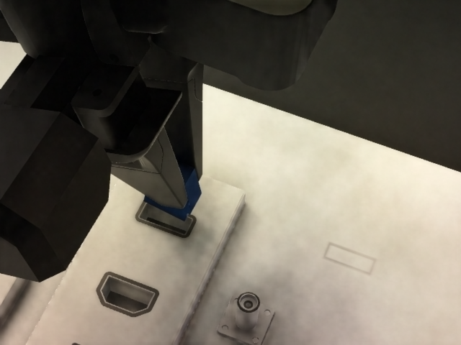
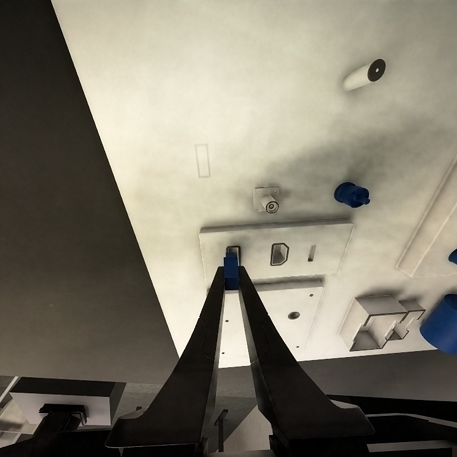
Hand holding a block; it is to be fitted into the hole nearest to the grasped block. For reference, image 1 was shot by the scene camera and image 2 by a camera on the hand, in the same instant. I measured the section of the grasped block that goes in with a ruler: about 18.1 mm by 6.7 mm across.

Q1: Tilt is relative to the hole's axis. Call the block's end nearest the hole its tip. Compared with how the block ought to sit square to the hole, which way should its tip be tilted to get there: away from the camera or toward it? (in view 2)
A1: Toward it
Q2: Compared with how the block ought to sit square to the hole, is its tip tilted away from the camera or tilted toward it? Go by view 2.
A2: Away from the camera
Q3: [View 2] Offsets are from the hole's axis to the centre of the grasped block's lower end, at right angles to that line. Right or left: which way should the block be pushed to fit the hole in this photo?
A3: It should be pushed to the right.
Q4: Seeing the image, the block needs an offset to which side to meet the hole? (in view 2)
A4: The right
